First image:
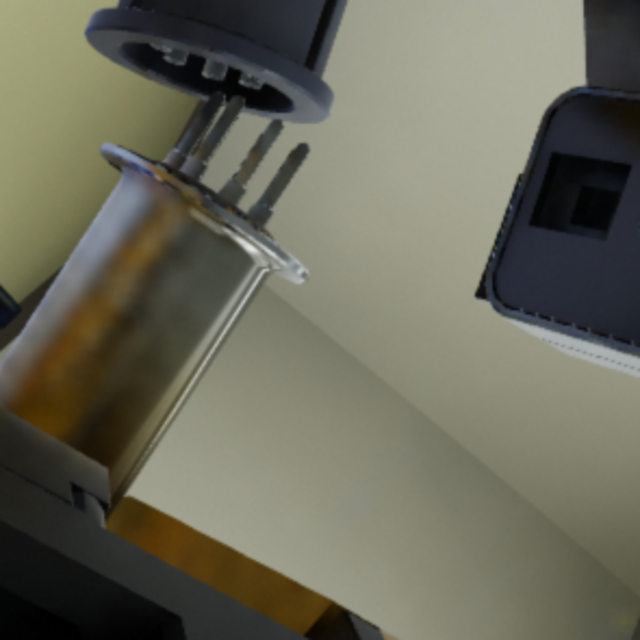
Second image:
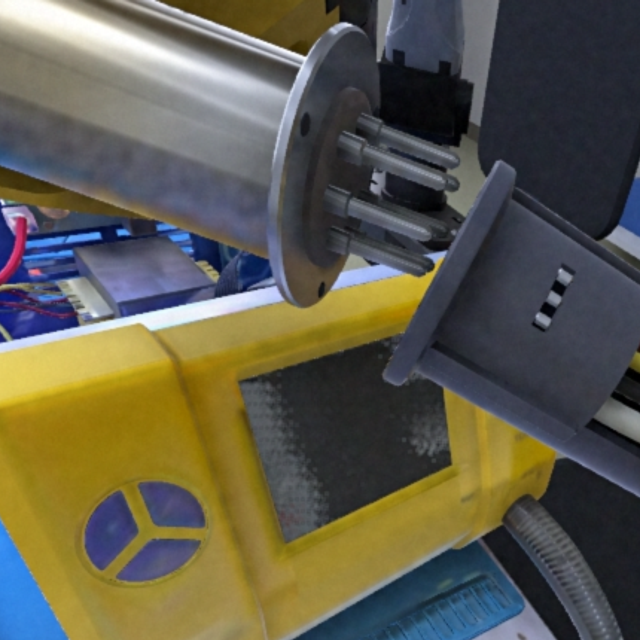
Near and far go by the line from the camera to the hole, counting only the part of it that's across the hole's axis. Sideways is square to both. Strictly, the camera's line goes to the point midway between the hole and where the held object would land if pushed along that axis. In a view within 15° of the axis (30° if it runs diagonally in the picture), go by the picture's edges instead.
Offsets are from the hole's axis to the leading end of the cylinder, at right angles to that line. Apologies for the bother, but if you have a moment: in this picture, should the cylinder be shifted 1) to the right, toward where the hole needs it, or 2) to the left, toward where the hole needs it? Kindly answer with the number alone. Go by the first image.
2

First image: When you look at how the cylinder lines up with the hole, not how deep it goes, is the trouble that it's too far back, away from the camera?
Yes

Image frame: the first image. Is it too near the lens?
No

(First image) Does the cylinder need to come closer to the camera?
Yes.

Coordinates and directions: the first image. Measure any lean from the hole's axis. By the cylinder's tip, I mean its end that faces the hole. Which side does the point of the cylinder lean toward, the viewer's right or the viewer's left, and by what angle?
The viewer's right, 14°

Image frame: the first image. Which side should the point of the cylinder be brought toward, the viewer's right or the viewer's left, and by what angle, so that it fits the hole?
The viewer's left, 14°
